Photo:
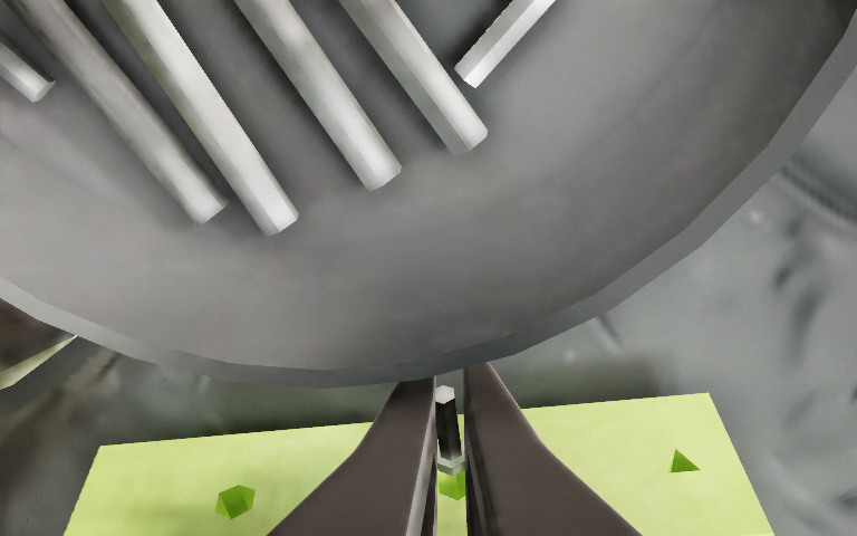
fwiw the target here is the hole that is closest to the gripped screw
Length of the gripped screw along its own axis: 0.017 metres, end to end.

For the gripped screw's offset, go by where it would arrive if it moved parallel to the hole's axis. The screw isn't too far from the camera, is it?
No, it isn't.

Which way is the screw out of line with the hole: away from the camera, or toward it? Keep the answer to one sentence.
It is out of line toward the camera.
